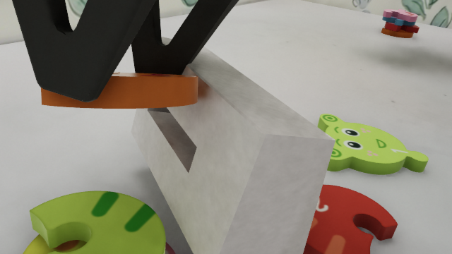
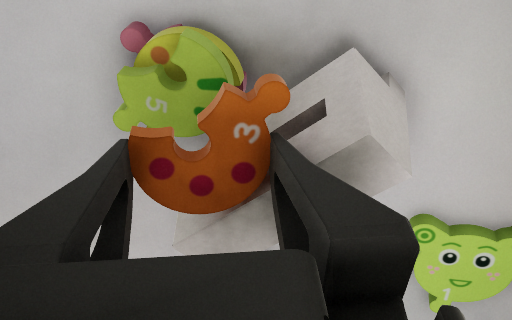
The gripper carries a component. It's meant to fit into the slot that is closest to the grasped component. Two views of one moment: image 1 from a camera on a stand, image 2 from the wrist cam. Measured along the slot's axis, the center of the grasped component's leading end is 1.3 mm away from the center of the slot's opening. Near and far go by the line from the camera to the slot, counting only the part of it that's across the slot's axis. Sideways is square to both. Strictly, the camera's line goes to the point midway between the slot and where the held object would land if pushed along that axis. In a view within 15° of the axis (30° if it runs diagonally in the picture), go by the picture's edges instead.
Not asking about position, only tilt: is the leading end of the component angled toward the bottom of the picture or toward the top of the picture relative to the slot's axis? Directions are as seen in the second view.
down

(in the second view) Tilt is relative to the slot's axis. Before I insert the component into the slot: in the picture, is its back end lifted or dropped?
Lifted

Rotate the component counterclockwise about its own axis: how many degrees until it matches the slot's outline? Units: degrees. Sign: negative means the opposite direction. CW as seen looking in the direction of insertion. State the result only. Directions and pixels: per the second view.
-18

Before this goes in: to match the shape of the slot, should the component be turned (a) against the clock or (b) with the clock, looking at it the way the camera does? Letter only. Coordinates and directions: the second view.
b

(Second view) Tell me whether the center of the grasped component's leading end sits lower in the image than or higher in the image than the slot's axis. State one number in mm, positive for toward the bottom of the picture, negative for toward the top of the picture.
23.7

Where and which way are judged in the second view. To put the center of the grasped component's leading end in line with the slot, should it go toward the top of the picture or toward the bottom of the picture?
up

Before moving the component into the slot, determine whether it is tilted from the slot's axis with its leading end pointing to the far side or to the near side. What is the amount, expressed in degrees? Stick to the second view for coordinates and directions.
5 degrees to the near side
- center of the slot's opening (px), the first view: (168, 126)
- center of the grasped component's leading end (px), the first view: (194, 87)
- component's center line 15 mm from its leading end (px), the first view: (148, 87)
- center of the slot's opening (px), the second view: (272, 139)
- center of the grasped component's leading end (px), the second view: (242, 195)
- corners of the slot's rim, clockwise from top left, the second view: (226, 160), (324, 97), (326, 115), (225, 178)
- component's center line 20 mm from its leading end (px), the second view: (208, 157)
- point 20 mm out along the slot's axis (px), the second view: (237, 109)
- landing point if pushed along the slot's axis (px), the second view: (244, 197)
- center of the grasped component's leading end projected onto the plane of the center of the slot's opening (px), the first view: (197, 88)

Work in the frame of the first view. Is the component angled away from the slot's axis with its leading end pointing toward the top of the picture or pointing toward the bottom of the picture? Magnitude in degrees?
7 degrees up

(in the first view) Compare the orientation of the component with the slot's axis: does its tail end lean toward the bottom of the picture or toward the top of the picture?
down
